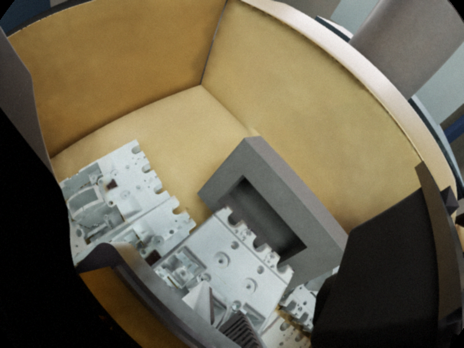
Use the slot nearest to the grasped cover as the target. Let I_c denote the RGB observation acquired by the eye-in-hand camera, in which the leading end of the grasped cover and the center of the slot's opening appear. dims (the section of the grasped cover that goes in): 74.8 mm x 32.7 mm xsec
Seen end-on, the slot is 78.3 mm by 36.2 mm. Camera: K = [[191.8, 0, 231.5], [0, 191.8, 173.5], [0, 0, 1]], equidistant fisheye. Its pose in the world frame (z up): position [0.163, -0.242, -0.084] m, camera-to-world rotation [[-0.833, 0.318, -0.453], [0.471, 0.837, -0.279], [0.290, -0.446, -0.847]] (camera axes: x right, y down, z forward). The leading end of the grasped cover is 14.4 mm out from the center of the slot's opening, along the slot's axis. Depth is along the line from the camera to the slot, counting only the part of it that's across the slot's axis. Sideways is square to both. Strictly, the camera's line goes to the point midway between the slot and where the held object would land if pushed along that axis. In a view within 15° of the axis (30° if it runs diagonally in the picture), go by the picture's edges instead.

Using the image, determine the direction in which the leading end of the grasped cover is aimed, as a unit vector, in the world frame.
[-0.91, -0.28, -0.31]
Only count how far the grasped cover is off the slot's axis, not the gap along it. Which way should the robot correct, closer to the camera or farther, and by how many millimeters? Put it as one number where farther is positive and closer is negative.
-14 mm
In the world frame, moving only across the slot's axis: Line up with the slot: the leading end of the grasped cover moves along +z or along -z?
+z
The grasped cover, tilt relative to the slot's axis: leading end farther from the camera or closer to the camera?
closer
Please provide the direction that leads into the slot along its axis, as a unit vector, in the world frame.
[-0.85, -0.20, -0.49]
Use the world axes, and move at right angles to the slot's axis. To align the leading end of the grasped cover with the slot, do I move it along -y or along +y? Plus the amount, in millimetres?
-y, 8 mm
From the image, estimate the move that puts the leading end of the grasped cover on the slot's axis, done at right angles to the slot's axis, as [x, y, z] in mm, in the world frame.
[-4.2, -8.3, 10.6]
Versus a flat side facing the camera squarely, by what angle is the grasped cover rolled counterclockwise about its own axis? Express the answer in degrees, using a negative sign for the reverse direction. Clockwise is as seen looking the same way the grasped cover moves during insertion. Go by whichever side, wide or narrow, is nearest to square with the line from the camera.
-14
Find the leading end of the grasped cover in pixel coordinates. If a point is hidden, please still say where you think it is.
(249, 246)
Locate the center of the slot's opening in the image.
(260, 224)
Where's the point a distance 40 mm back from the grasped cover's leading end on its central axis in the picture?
(220, 282)
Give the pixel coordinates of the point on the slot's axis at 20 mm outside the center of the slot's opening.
(251, 236)
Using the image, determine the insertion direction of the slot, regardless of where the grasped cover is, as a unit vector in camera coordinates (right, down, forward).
[0.47, -0.22, 0.86]
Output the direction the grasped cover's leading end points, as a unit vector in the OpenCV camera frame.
[0.54, -0.38, 0.75]
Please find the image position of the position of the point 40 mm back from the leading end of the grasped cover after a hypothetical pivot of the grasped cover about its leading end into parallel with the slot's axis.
(224, 277)
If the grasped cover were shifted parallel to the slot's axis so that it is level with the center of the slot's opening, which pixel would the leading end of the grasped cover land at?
(256, 237)
